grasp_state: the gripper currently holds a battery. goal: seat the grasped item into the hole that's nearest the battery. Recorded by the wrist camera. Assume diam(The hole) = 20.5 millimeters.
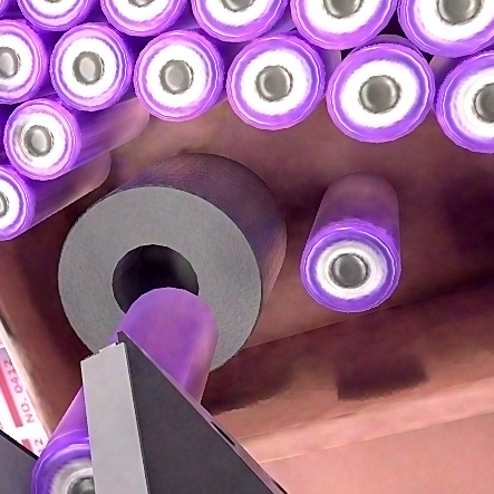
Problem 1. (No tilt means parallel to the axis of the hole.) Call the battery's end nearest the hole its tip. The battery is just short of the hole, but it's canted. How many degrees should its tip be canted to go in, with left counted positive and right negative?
-4°
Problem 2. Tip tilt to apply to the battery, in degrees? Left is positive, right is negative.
-4°
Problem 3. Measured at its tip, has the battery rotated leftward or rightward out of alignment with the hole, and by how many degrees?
Leftward, 4°
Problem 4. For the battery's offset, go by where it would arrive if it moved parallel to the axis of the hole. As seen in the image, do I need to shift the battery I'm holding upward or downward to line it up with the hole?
downward
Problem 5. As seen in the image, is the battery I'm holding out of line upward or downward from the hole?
upward
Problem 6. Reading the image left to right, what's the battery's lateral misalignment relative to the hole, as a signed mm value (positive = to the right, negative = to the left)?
+11.2 mm
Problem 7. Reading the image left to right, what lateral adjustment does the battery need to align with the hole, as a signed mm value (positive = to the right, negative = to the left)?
-11.2 mm
